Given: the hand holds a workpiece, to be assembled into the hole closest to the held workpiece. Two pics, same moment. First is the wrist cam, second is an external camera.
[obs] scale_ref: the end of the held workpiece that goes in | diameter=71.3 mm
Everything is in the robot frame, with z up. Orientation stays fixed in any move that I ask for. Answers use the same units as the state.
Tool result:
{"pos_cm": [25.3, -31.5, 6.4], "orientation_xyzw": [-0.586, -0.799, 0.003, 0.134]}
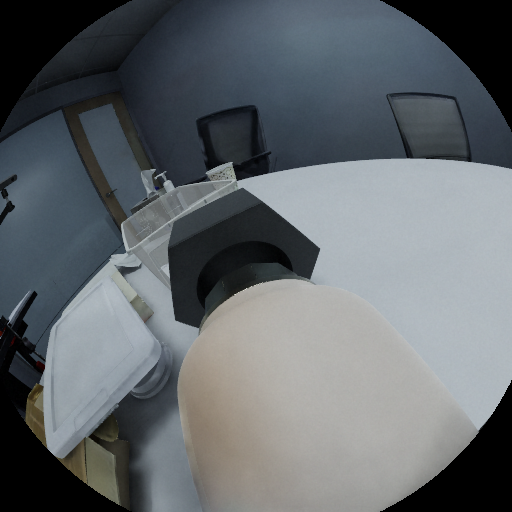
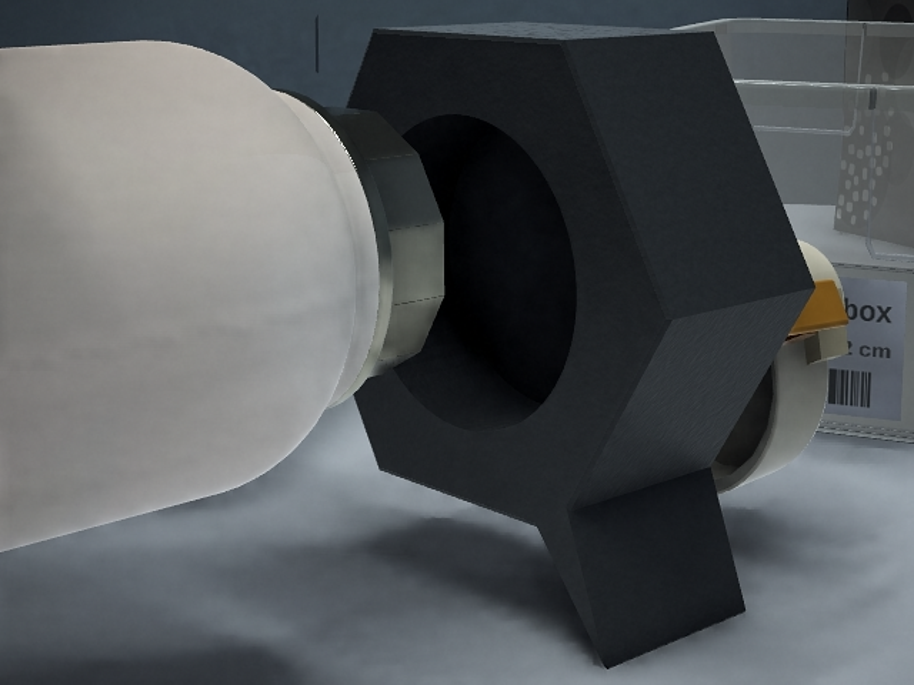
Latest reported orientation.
[-0.586, -0.799, 0.003, 0.134]
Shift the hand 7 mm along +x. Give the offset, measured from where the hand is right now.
[0.7, 0.0, 0.0]
